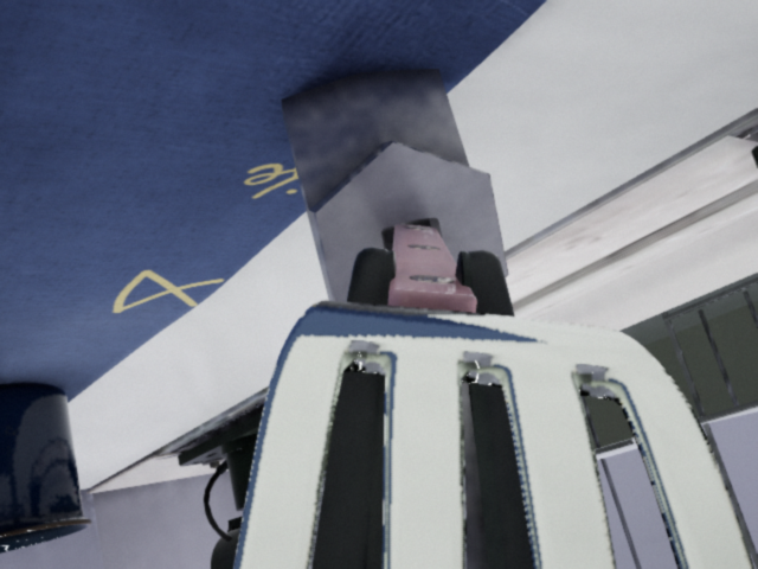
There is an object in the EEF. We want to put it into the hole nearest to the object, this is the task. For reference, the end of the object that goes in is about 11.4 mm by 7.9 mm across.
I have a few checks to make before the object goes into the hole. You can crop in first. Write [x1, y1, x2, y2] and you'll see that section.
[350, 200, 470, 320]
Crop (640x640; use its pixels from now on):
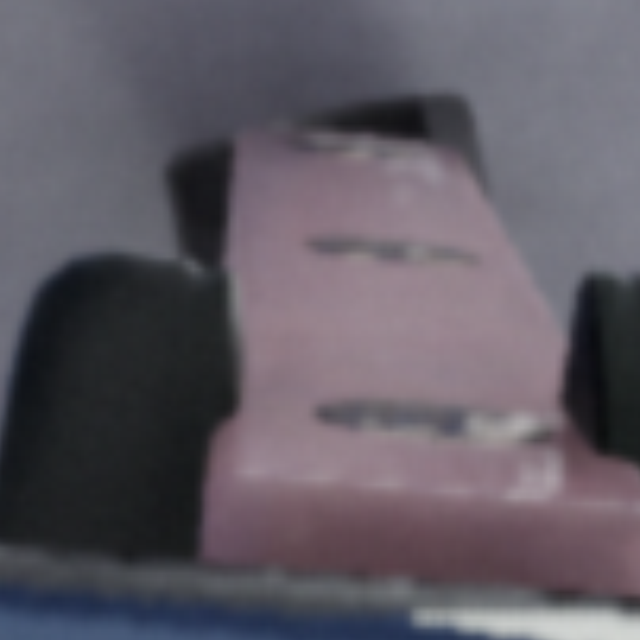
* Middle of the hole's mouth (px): (338, 235)
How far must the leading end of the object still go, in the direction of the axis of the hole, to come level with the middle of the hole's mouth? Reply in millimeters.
Can't tell exactly when looking along the axis: roughly 0 to 7 mm. A side view would help.
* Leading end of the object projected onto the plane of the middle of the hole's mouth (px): (341, 205)
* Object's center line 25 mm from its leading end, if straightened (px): (447, 241)
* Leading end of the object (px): (342, 205)
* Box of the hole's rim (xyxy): [158, 79, 514, 392]
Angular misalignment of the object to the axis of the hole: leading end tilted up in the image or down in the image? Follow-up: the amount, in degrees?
1° up
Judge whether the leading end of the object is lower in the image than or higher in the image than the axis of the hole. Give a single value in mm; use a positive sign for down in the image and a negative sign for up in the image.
-1.6
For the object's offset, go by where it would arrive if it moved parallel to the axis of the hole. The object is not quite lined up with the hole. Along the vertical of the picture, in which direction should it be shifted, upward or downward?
Downward
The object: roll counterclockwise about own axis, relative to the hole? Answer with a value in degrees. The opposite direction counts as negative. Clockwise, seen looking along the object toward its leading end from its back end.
-17
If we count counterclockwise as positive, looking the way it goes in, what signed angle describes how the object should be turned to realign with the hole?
17°
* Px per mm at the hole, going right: 19.4
